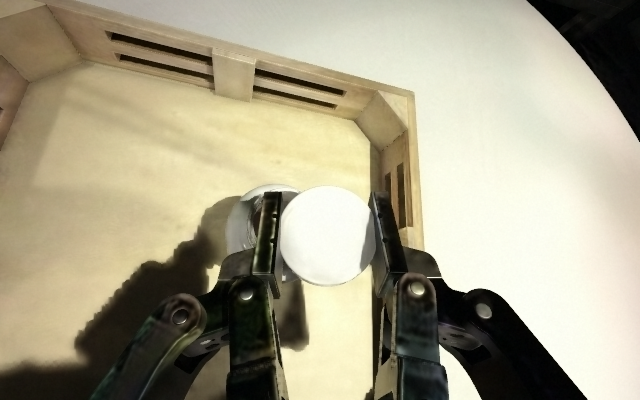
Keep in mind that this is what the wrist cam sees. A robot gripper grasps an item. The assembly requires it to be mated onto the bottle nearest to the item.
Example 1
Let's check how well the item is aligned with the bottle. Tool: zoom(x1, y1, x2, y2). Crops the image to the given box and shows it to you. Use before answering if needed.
zoom(180, 150, 390, 360)
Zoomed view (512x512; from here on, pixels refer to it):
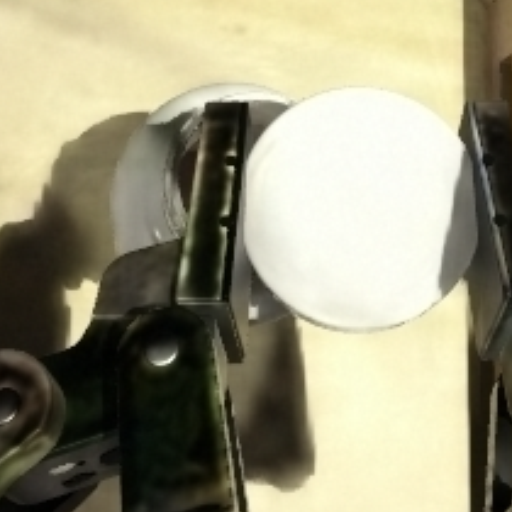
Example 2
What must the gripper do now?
Tilt the item's top 16° right and 2° down in the image, pivoting on its leading end. Move the item 14.5 mm left and 8.5 mm up in the image. Then guide it straight on.
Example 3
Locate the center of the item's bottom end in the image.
(357, 214)
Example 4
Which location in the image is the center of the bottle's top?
(262, 177)
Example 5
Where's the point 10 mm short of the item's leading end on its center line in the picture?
(359, 202)
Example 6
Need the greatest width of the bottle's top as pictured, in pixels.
182 px
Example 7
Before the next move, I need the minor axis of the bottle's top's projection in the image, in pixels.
175 px
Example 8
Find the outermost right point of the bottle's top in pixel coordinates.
(349, 182)
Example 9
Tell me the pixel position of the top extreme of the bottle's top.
(265, 90)
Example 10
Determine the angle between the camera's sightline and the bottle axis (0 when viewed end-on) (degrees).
15°
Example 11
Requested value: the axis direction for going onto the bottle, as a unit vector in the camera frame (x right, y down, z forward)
[-0.29, 0.27, 0.92]
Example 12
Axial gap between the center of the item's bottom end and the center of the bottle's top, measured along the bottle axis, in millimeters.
14.2 mm
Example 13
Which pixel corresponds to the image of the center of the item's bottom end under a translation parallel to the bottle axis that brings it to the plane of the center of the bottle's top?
(334, 224)
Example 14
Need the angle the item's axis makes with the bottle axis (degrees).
16°
